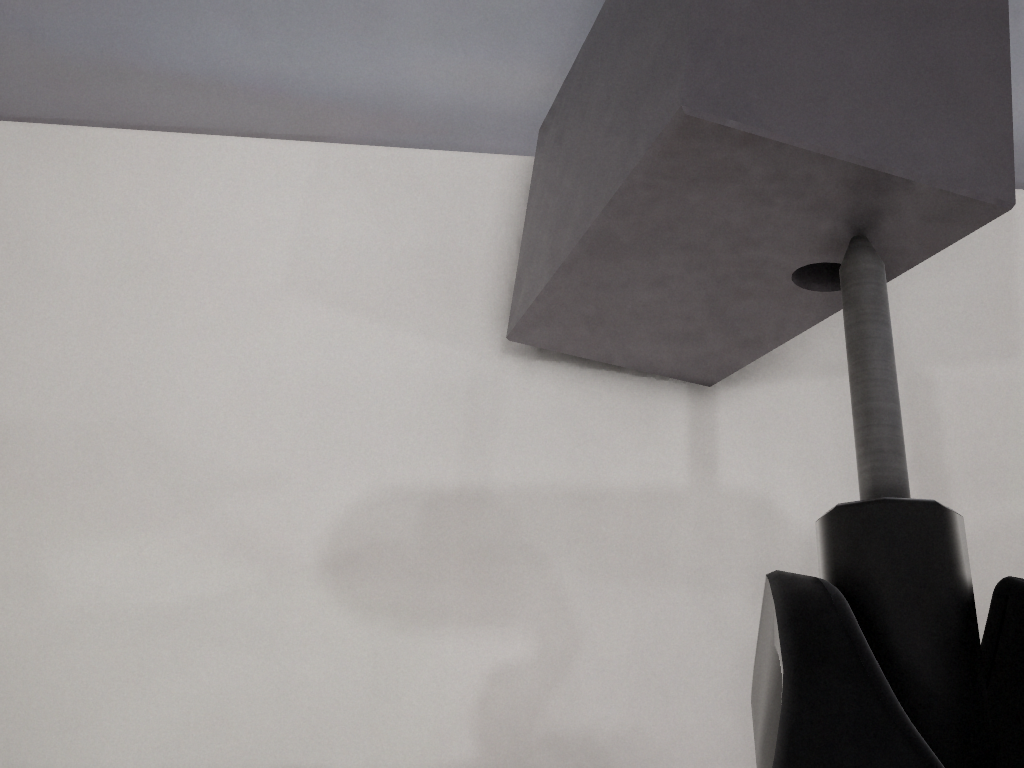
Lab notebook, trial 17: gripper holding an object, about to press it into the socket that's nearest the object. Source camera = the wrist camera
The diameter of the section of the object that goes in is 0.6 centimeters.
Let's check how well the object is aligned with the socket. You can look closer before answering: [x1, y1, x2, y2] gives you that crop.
[644, 50, 1024, 430]
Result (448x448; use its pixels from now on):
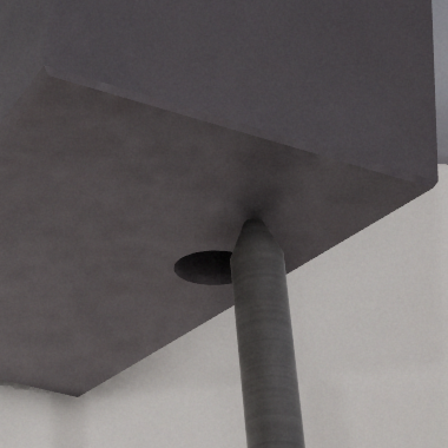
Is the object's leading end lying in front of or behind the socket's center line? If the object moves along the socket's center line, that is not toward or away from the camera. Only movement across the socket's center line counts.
in front
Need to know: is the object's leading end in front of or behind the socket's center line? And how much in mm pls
13.6 mm in front
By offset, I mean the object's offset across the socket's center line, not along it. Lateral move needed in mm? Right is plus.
-4.5 mm
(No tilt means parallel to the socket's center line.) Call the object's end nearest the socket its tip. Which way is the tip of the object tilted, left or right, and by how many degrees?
Left, 6 degrees
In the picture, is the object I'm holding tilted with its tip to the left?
Yes
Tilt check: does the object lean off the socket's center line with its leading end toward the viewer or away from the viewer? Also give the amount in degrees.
1° away
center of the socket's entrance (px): (214, 268)
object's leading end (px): (252, 220)
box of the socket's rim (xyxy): [174, 250, 255, 284]
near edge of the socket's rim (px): (214, 250)
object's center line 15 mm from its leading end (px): (264, 333)
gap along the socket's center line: 0.4 mm
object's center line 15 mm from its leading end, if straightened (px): (249, 334)
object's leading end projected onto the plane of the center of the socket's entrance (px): (253, 217)
